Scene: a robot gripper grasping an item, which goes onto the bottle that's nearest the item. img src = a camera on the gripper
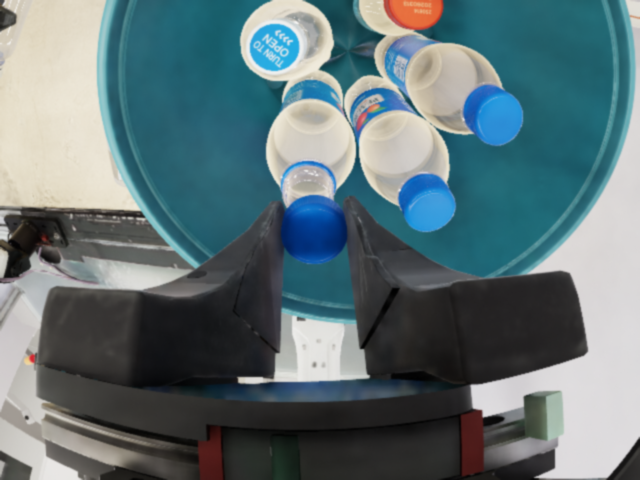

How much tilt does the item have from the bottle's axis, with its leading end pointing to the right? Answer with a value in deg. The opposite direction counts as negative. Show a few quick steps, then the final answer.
Leading end at (314, 224)
10 mm back along its center line: (314, 234)
If it were straight, that would be at (314, 238)
The difference has a component of 0.2 px to the right
At about 2.23 px/mm, that's 0.2 / 2.23 = 0.1 mm
Its tail end leans asin(0.1 / 10) = 1° that way, so its leading end points to the left
Answer: -1

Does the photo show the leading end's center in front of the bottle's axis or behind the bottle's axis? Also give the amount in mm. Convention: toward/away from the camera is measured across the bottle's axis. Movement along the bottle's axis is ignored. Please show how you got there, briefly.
Leading end at (314, 224), bottle at (307, 199)
Gap along the axis ≈ 18.0 mm
Pushed straight on, it lands at (314, 203)
Its miss has a component of 3.8 px away from the viewer
Scale that way ≈ 1.6 px/mm
Offset = 3.8 / 1.6 = 2.4 mm
Answer: behind, 2.4 mm

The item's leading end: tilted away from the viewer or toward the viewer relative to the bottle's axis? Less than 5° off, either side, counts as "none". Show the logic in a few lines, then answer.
If it were straight, the item would be seen about 38° from end-on
It's seen about 24° from end-on
Its tail end leans 38 - 24 = 14° toward the viewer, so its leading end points away from the viewer
Answer: away

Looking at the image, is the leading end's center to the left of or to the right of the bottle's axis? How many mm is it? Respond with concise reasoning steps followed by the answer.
Leading end at (314, 224), bottle at (307, 199)
Gap along the axis ≈ 18.0 mm
Pushed straight on, it lands at (314, 203)
Its miss has a component of 6.8 px to the right
Scale that way ≈ 1.93 px/mm
Offset = 6.8 / 1.93 = 3.5 mm
Answer: right, 3.5 mm

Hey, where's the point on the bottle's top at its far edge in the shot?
(307, 218)

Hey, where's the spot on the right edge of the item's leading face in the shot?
(346, 225)

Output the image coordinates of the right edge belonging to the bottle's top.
(331, 200)

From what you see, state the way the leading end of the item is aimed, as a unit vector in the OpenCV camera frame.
[-0.02, -0.46, 0.89]

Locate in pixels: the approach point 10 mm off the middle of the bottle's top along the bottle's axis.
(307, 210)
